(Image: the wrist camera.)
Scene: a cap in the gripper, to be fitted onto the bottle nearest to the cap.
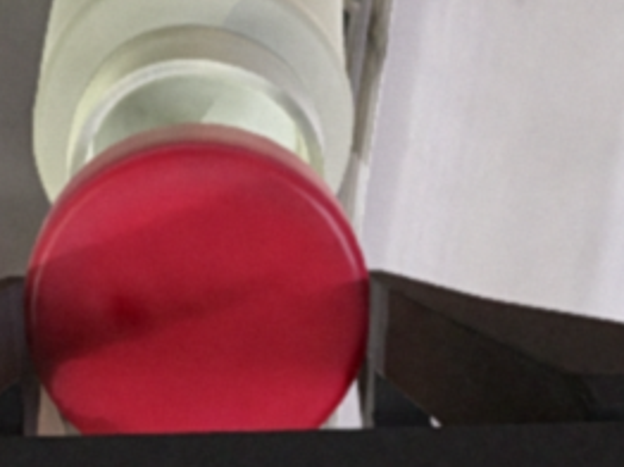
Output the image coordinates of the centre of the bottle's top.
(197, 187)
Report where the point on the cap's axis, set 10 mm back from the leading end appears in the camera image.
(198, 310)
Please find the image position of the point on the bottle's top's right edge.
(327, 182)
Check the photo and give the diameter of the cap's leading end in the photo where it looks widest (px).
328 px
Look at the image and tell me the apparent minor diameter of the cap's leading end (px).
314 px
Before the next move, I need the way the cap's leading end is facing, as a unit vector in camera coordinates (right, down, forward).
[-0.07, -0.30, 0.95]
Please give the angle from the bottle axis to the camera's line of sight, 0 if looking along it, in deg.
19°
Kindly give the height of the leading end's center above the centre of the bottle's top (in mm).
16.3 mm
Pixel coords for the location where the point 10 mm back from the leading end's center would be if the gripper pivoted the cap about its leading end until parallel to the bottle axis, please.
(200, 322)
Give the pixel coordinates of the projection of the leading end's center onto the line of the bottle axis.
(199, 234)
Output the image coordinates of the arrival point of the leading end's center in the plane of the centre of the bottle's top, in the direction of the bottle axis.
(196, 235)
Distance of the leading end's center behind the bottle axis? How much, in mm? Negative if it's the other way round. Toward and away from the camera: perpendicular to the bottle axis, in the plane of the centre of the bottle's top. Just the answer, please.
+6.5
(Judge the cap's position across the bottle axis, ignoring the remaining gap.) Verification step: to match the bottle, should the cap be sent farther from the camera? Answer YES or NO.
NO
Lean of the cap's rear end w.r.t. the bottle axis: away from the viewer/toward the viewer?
Toward
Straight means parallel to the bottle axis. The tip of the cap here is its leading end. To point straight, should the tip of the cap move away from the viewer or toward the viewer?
toward
